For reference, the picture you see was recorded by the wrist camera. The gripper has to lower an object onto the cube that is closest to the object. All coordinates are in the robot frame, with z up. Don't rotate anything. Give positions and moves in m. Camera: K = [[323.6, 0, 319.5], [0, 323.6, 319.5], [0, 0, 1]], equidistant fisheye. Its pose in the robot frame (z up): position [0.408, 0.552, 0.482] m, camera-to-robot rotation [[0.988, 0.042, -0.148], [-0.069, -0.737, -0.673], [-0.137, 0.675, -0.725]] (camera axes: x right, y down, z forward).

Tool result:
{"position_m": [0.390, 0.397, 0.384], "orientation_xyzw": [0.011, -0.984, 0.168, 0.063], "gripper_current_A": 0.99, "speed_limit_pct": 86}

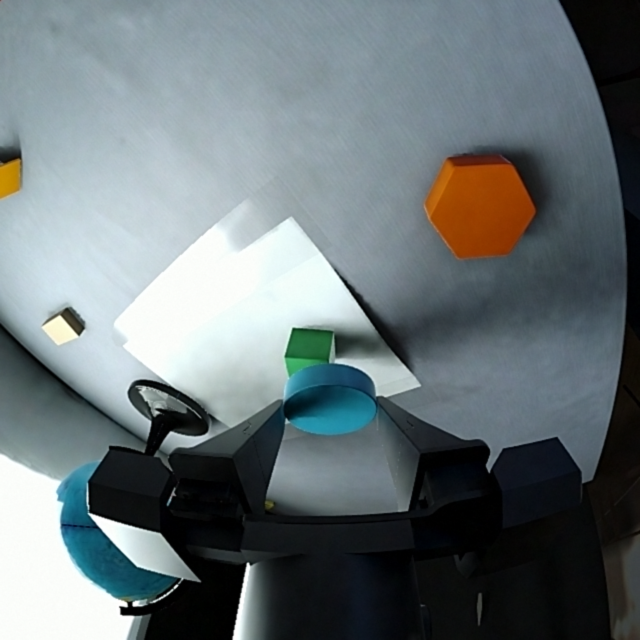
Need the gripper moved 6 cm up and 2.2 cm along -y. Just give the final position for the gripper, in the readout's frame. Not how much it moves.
[0.390, 0.375, 0.444]
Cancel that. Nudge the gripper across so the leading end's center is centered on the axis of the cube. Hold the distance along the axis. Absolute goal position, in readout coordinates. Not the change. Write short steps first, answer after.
Now at [0.390, 0.397, 0.384]
Move by [-0.015, -0.002, 0.000]
x: 0.390 - 0.015 = 0.375
y: 0.397 - 0.002 = 0.395
z: 0.384 + 0.000 = 0.384
So: [0.375, 0.395, 0.384]
